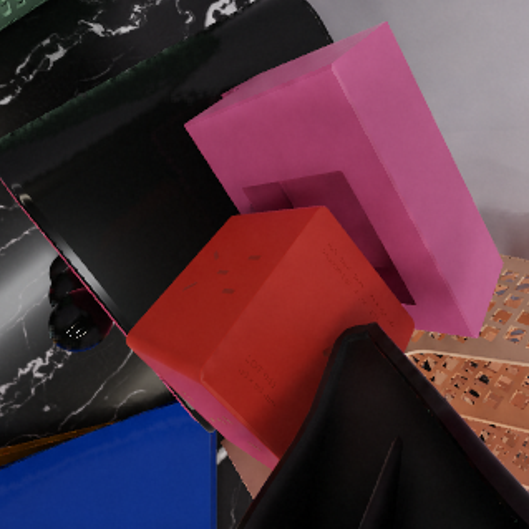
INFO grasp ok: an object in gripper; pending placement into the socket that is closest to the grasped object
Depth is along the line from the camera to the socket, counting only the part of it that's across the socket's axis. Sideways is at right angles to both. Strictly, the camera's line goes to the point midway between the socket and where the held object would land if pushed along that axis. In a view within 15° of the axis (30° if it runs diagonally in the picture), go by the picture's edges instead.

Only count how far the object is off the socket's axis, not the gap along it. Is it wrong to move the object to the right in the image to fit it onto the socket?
Yes

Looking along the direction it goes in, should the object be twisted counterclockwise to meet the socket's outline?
No.

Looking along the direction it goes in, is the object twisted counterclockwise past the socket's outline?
Yes.

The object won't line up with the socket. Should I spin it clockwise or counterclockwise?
Spin it 3° clockwise.

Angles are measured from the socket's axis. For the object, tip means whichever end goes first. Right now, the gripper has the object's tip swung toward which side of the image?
Left

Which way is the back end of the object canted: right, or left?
It's canted right.

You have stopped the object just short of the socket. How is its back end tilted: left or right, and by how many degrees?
Right, 3°

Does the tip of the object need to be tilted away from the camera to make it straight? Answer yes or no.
yes
